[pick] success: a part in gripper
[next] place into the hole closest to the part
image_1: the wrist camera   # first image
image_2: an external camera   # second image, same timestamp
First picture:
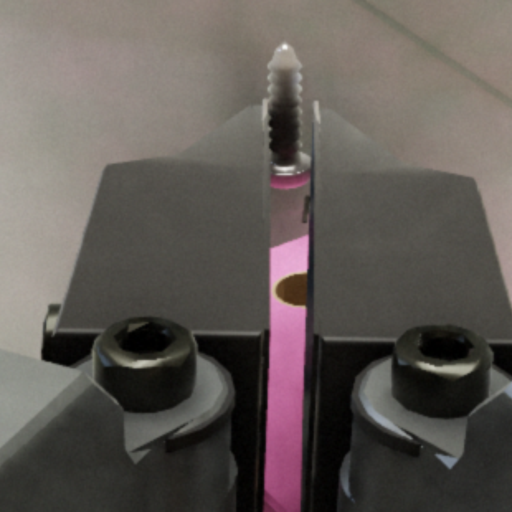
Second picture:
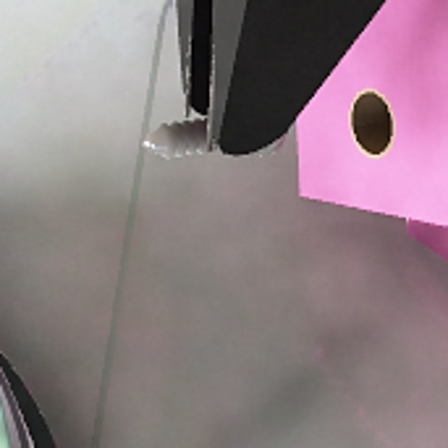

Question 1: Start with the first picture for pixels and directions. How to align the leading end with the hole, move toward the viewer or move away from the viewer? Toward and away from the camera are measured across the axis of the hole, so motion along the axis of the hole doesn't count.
Away
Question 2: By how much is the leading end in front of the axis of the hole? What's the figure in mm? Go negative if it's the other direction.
4.1
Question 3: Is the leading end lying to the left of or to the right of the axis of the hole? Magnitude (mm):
Left, 2.0 mm
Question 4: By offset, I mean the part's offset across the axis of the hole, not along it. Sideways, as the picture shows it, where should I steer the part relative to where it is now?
Further right
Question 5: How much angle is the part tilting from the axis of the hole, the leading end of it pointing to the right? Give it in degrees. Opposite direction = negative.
-0.6
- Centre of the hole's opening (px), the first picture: (306, 289)
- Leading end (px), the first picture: (285, 180)
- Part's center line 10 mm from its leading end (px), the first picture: (284, 92)
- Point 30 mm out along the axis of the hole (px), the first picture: (302, 37)
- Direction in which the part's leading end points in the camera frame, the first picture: [-0.03, 0.93, 0.38]
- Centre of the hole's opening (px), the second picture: (371, 123)
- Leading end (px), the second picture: (275, 124)
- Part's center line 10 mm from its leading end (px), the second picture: (191, 137)
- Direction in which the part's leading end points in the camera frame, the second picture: [0.85, -0.14, 0.50]
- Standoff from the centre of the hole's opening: 15.7 mm
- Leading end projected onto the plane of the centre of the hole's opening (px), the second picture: (395, 105)
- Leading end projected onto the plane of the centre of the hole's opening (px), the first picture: (287, 309)
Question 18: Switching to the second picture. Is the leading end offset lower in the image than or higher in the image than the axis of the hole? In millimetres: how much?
Higher, 1.5 mm
